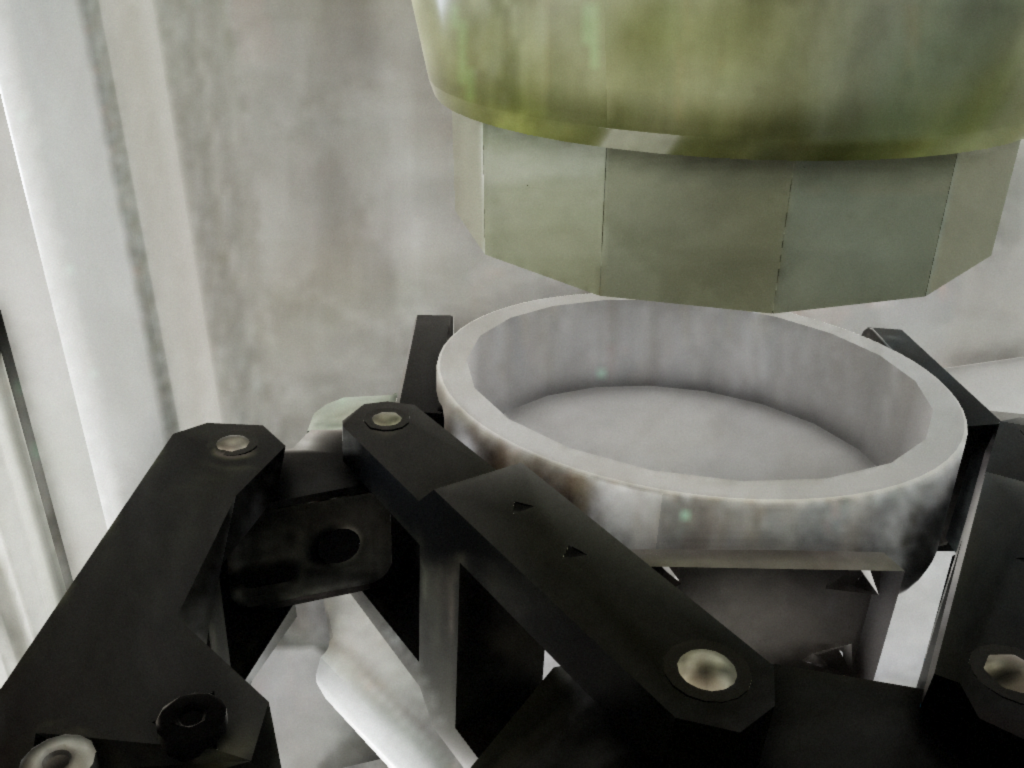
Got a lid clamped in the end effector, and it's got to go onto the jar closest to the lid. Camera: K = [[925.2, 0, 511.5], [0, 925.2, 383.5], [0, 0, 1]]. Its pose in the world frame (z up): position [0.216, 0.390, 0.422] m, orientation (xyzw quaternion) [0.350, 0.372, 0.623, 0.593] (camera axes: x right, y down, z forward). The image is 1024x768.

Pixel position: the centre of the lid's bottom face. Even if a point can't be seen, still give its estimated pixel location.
(691, 369)
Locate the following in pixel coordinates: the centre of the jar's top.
(709, 212)
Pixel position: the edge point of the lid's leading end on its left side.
(445, 338)
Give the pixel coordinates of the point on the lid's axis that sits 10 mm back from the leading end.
(683, 430)
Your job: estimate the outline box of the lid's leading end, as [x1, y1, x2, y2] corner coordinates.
[436, 292, 968, 500]
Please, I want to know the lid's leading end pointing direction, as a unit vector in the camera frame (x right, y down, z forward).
[0.05, -0.92, -0.39]
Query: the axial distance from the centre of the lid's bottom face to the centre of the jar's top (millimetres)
24
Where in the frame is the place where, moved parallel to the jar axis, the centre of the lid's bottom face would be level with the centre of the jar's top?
(709, 212)
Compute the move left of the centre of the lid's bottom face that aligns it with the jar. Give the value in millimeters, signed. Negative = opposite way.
0
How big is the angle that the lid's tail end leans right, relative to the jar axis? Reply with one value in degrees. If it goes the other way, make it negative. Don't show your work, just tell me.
-1
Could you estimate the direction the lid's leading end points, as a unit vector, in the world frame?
[0.09, 0.05, -0.99]
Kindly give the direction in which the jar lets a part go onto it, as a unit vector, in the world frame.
[0.00, 0.00, -1.00]
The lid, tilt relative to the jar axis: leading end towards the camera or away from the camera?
Away
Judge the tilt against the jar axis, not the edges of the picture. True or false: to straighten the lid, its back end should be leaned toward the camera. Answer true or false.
false
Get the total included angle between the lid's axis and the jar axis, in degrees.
6
